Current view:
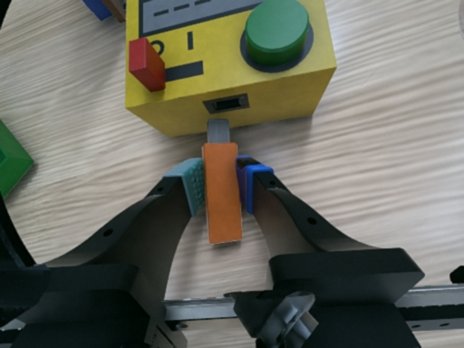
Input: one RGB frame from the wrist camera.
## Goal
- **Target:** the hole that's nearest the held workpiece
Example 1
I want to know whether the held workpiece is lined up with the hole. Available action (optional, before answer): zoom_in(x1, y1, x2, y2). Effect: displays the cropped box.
zoom_in(140, 80, 260, 200)
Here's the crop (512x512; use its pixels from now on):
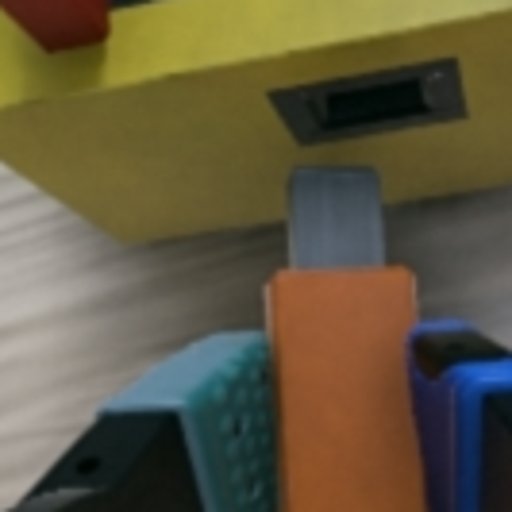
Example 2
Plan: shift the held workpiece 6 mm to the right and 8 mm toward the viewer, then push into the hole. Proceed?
Not yet. Swing the held workpiece's back end 13° toward the viewer, pivoting on its leading end. Turn it 23° anticlockwise, as seen from its back end. Then make that move, and guide it straight in.
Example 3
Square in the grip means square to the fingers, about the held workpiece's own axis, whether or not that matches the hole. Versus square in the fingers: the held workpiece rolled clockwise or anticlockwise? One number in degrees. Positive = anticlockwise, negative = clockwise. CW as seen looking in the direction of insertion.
-14
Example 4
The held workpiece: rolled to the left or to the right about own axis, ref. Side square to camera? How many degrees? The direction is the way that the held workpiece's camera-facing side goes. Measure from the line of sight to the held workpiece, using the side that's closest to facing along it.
right, 10°
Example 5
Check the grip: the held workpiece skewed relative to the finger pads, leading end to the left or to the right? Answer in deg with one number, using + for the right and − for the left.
0
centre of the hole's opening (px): (371, 105)
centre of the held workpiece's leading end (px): (331, 169)
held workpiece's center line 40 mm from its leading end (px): (350, 457)
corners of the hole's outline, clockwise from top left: (308, 100), (422, 79), (431, 110), (324, 129)
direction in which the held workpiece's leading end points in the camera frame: [-0.06, -1.00, -0.05]
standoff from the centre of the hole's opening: 5 mm
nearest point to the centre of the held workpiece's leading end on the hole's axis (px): (374, 138)
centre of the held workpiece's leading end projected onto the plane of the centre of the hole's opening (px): (329, 139)
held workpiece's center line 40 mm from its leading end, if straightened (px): (354, 458)
